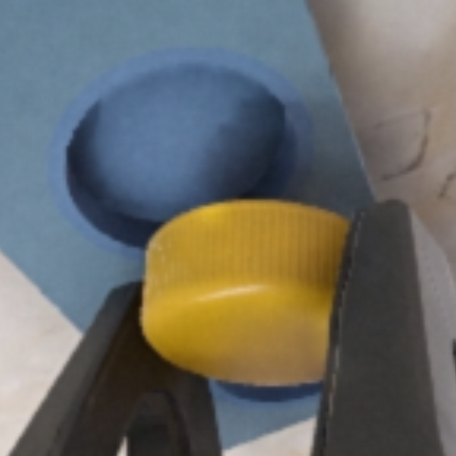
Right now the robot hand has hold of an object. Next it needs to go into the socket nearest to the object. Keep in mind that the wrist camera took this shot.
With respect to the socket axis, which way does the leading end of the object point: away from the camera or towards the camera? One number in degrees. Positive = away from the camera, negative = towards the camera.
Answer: -12
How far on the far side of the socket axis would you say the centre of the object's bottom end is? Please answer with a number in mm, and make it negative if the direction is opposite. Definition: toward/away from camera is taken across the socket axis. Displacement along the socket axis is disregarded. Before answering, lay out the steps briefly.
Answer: Leading end at (263, 265), socket at (183, 168)
Gap along the axis ≈ 15.8 mm
Pushed straight in, it lands at (239, 185)
Its miss has a component of 31.2 px away from the camera
Scale that way ≈ 5.56 px/mm
Offset = 31.2 / 5.56 = 5.6 mm
Answer: 5.6
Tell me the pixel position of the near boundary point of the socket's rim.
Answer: (153, 69)
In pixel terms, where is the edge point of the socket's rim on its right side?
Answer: (296, 136)
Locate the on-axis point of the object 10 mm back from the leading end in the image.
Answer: (260, 337)
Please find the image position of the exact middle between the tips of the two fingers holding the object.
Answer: (263, 286)
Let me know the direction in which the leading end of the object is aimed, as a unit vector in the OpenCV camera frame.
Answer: [0.08, -0.89, 0.44]
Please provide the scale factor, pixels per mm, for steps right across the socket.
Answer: 7.4
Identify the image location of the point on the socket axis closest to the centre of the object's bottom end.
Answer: (203, 250)
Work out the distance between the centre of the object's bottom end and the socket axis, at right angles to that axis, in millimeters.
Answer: 8.8 mm
